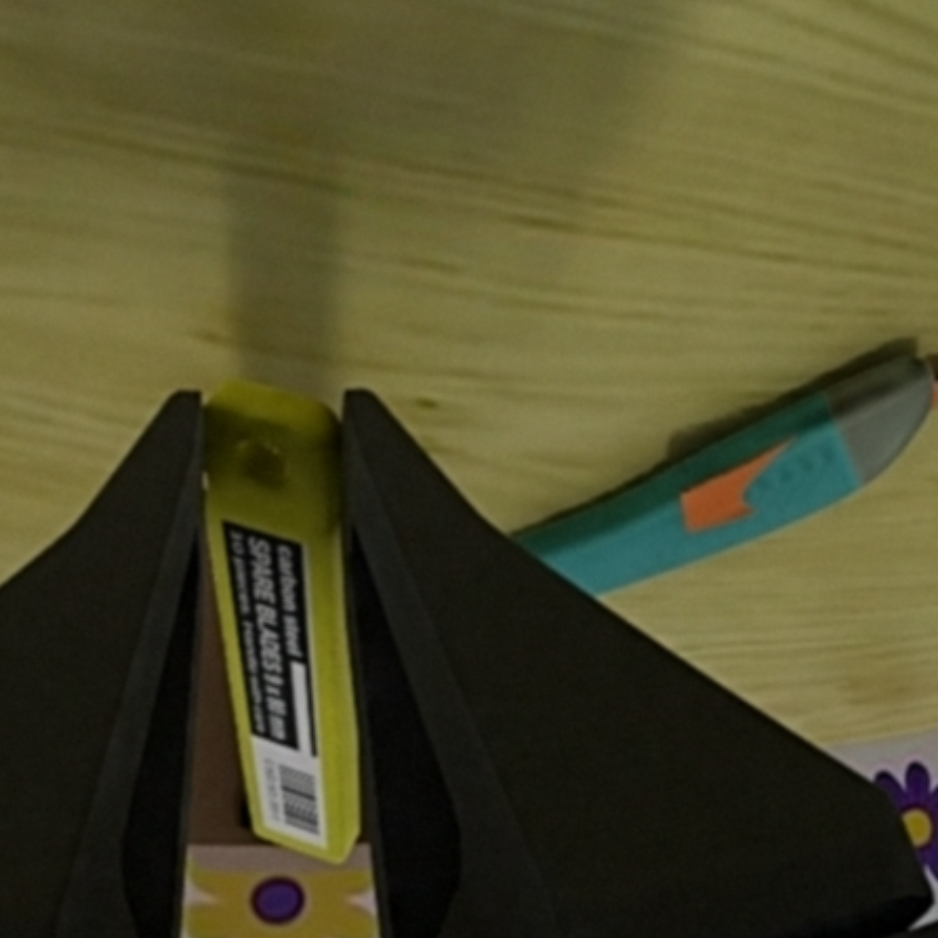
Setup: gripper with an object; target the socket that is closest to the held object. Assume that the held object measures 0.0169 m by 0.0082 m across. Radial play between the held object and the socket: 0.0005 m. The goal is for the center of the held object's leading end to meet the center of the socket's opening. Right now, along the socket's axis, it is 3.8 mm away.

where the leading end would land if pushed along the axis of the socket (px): [307, 838]
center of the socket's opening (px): [284, 804]
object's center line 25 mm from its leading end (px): [300, 768]
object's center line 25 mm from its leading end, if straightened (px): [303, 800]
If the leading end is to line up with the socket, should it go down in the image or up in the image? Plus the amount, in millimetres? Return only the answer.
6.7 mm up
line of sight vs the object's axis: 26 degrees
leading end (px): [306, 834]
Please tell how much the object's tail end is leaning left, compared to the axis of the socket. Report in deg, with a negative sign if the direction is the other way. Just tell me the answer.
+1
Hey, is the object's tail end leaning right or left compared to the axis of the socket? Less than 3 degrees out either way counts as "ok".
ok
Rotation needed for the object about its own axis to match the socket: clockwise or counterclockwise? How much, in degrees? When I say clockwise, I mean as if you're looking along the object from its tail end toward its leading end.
25 degrees counterclockwise
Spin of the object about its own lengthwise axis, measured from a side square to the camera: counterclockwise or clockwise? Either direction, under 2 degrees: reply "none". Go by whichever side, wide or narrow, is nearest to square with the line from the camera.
clockwise
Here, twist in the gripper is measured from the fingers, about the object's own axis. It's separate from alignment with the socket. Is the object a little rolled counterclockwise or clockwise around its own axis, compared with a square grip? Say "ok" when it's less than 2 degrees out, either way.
clockwise
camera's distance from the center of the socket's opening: 20.0 cm
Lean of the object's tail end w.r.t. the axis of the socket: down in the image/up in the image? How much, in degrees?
13 degrees up
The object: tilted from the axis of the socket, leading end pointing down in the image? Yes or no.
yes
